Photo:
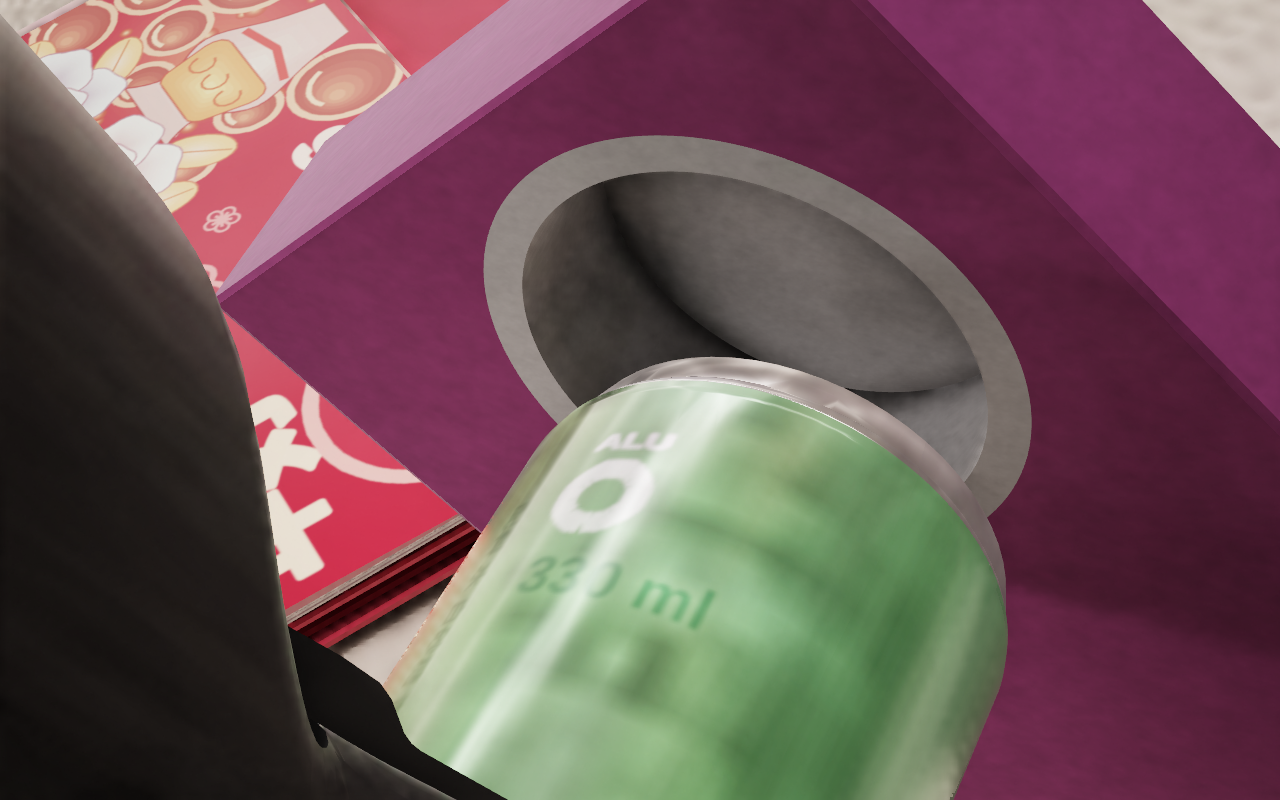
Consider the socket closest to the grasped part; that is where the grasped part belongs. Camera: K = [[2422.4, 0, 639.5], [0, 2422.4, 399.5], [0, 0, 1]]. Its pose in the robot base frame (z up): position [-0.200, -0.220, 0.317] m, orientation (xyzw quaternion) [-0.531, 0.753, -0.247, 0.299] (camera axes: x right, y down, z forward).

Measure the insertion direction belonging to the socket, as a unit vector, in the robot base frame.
[0.79, -0.62, 0.00]
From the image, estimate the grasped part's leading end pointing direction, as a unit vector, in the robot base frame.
[0.78, -0.61, -0.09]
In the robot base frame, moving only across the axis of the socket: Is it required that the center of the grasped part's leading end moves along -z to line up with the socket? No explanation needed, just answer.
No
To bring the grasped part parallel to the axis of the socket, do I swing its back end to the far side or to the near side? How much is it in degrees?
Far side, 5°
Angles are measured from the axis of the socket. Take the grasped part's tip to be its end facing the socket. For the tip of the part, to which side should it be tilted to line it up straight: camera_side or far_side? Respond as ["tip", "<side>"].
["tip", "camera_side"]
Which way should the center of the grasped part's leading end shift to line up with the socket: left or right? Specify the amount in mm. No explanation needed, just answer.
Left, 12 mm
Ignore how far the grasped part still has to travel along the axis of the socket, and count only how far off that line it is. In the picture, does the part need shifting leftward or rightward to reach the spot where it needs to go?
It needs shifting leftward.
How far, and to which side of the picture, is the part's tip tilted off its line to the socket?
2° to the right
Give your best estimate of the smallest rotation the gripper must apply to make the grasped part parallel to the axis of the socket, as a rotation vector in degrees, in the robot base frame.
[-3, -4, 0]
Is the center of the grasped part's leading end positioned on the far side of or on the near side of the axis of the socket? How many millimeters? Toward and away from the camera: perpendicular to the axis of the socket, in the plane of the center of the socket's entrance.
Near side, 5 mm
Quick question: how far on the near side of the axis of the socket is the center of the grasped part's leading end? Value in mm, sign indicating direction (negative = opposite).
+5
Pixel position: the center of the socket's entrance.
(748, 361)
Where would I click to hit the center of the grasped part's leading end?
(785, 532)
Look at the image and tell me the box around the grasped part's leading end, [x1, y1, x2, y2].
[573, 351, 1010, 696]
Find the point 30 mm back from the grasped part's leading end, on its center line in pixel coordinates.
(678, 733)
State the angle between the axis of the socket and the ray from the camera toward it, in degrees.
51°
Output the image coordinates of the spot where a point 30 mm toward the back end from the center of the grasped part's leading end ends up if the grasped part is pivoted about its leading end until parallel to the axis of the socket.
(682, 750)
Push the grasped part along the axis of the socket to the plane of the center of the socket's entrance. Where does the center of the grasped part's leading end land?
(854, 383)
